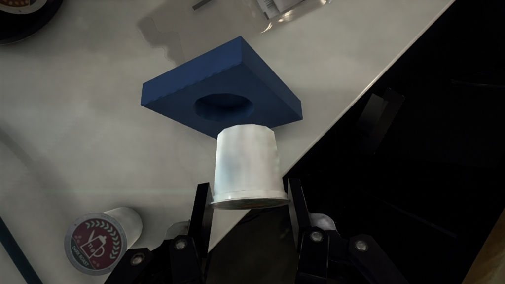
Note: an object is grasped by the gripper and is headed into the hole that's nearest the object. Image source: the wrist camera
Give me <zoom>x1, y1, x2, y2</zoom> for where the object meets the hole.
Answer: <zoom>150, 50, 340, 240</zoom>
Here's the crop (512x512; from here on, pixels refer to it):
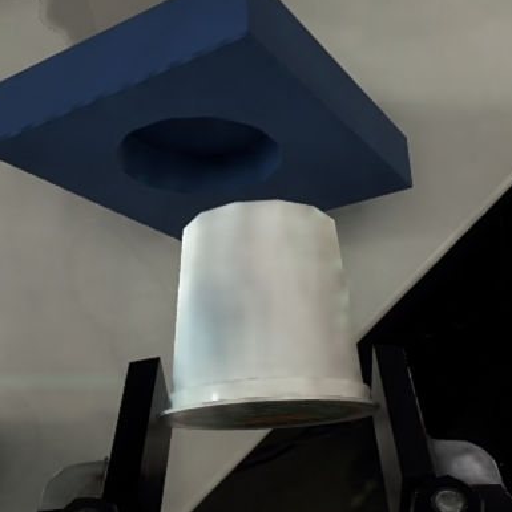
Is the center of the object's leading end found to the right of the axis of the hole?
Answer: Yes
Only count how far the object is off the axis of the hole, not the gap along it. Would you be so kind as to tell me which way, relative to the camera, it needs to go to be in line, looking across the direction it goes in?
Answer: Toward the camera
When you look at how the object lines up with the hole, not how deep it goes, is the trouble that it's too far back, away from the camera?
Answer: Yes
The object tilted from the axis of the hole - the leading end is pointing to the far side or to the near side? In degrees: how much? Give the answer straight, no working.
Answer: 0°
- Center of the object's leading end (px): (259, 229)
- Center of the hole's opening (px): (199, 159)
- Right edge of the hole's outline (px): (282, 158)
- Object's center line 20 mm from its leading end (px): (263, 307)
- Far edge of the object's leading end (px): (257, 254)
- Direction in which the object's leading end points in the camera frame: [-0.05, -0.94, 0.35]
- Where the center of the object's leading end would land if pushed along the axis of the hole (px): (257, 174)
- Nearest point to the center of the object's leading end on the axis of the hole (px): (200, 216)
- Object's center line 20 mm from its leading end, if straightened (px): (262, 307)
